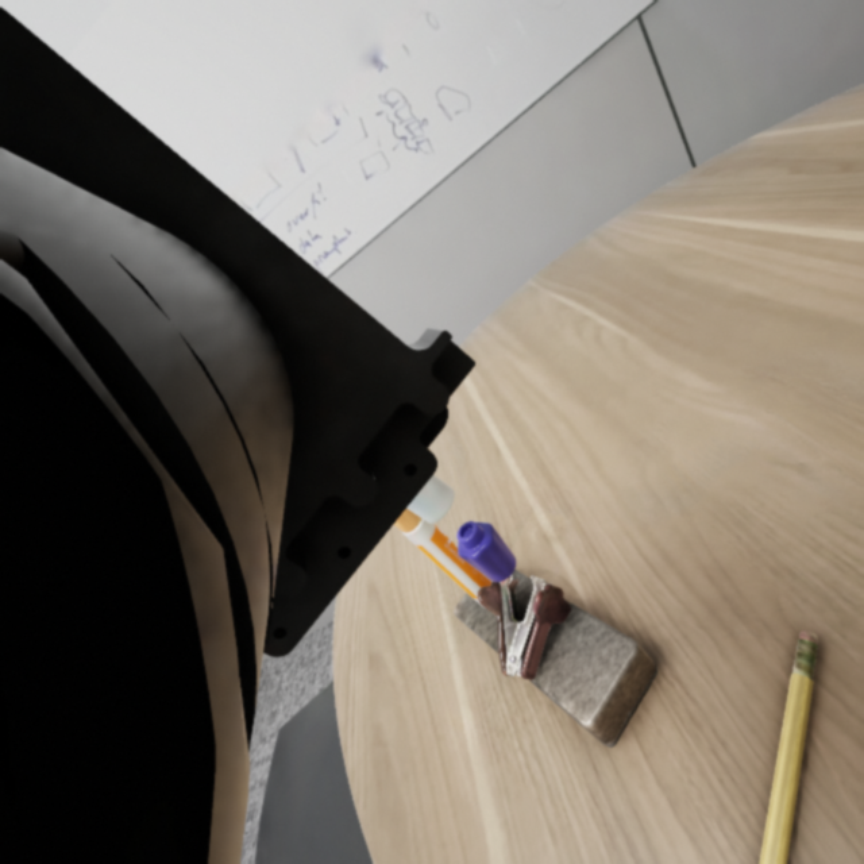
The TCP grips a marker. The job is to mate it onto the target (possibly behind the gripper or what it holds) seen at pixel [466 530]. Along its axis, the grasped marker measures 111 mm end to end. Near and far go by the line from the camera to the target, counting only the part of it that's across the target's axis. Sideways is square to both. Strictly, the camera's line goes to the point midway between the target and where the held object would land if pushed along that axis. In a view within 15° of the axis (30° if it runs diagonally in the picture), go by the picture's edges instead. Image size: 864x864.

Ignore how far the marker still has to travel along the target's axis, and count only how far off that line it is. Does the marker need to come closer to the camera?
Yes.
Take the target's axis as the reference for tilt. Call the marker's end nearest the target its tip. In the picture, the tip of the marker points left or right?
right
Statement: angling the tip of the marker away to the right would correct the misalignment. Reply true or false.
false
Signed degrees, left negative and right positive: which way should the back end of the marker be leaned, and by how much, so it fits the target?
+10°
